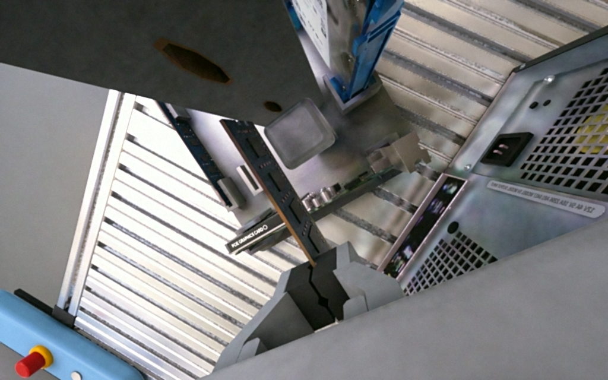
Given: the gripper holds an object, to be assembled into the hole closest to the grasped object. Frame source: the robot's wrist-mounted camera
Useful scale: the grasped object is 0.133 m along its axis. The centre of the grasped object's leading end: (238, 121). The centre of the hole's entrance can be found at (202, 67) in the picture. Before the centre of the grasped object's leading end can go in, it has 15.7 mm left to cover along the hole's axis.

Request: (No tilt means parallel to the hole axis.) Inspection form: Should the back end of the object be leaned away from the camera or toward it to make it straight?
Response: The back end should be leaned 5° toward the camera.
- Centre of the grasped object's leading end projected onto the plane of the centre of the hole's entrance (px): (215, 86)
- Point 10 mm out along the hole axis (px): (220, 94)
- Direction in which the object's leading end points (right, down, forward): [-0.52, -0.84, -0.15]
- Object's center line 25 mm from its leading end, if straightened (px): (273, 175)

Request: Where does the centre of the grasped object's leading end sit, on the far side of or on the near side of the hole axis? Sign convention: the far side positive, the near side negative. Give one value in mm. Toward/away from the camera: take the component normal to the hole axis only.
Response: 14.2

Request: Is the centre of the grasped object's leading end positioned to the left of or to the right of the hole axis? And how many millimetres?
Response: 0.3 mm right
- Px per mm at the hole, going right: 3.1
